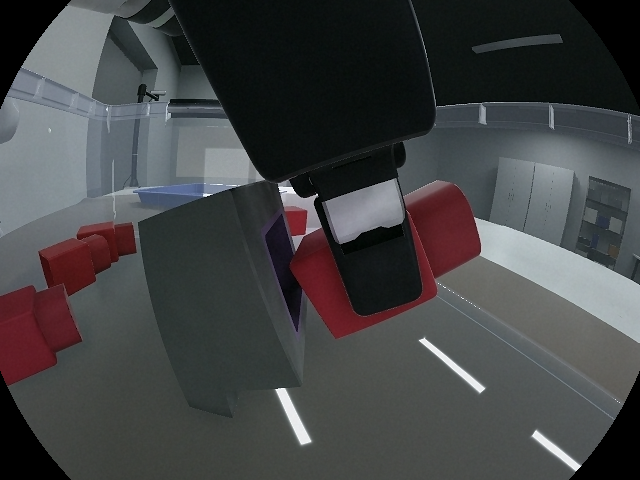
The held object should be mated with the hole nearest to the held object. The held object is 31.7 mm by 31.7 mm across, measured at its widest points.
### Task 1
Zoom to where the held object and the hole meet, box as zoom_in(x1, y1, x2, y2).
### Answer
zoom_in(240, 160, 520, 440)
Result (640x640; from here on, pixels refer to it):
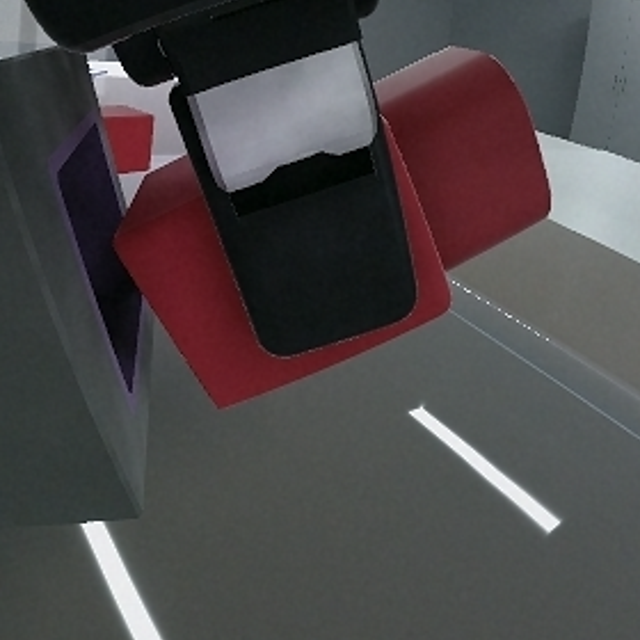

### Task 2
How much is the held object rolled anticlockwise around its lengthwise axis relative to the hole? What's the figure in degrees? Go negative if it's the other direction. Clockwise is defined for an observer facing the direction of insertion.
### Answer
-2

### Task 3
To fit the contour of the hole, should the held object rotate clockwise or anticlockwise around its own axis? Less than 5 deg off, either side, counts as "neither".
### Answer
neither

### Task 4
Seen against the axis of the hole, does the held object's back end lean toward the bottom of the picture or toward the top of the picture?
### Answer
up

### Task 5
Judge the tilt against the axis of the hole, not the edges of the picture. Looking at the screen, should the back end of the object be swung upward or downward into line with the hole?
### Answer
downward

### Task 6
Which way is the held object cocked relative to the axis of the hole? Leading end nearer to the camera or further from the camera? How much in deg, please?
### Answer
11 deg further

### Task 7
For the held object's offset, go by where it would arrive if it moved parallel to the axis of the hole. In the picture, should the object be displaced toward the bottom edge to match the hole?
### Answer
No

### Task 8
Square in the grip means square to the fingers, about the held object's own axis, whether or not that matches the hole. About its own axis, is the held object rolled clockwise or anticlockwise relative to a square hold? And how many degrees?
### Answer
2 deg clockwise

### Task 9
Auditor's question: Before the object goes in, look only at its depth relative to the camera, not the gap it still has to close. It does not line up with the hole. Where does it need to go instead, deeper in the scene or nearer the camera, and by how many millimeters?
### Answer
Nearer the camera, 7.4 mm

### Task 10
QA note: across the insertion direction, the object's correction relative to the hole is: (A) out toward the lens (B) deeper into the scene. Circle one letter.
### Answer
A
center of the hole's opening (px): (110, 245)
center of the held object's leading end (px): (178, 283)
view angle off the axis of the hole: 78 deg
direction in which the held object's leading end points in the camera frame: [-0.88, 0.44, 0.21]
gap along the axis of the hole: 8.3 mm
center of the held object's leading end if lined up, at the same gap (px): (163, 234)
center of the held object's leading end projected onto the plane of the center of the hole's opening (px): (129, 293)
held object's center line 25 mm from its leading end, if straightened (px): (327, 249)
